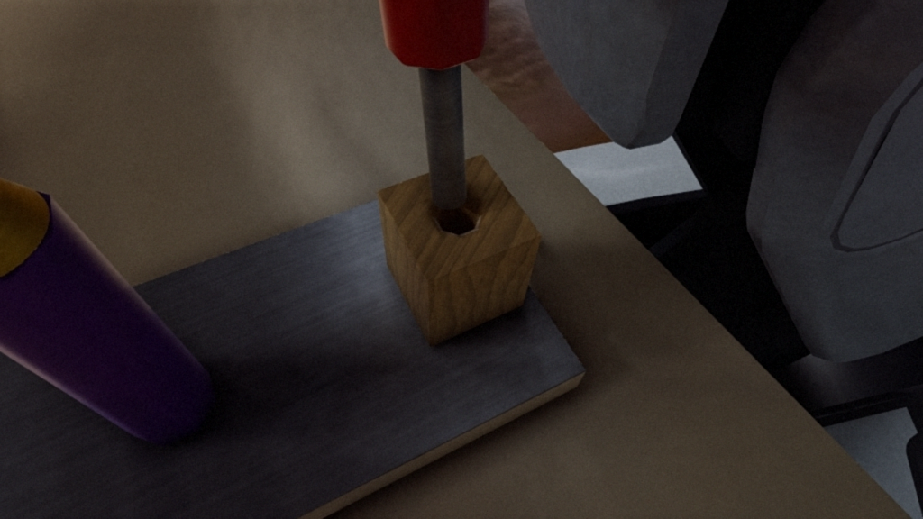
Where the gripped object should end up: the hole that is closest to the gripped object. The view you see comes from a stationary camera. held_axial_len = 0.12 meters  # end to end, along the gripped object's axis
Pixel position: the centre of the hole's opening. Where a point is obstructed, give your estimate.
x=457, y=212
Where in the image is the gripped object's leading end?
x=449, y=199
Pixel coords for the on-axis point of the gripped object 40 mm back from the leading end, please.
x=437, y=45
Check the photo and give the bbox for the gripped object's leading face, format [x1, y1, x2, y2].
[432, 187, 466, 211]
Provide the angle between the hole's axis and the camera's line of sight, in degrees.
39°
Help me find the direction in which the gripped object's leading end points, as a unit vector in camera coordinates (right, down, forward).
[0.04, 0.64, 0.77]
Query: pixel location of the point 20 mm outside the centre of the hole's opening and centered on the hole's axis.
x=460, y=153
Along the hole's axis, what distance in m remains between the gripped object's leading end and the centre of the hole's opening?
0.0011 m
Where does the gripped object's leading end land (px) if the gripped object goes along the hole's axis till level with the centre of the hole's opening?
x=449, y=201
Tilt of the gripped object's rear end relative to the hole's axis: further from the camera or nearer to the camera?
further
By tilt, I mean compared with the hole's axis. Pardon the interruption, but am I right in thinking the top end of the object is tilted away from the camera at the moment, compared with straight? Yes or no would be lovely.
Yes
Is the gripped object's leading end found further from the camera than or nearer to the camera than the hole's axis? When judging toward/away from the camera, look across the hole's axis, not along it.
further
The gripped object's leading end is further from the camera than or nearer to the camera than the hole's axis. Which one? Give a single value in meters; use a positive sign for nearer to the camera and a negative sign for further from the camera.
-0.0032
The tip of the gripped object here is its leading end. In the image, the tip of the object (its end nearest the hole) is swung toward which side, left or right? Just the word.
right
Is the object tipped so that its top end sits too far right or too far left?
left
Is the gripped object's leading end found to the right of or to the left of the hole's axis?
left
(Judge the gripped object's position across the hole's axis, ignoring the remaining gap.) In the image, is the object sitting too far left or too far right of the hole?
Left
